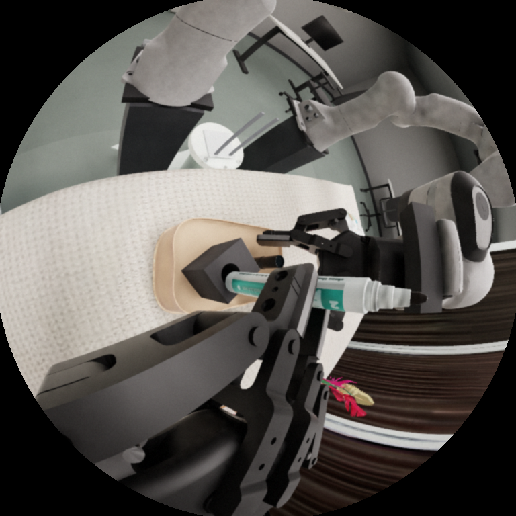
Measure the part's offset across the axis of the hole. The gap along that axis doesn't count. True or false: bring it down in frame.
False
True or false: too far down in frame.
True
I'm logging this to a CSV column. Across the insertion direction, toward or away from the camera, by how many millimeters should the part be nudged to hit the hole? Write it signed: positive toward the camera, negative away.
2.4
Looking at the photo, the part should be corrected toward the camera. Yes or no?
Yes
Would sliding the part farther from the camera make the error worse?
Yes
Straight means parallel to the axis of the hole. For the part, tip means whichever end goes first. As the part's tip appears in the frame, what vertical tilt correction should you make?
Tip tilted down
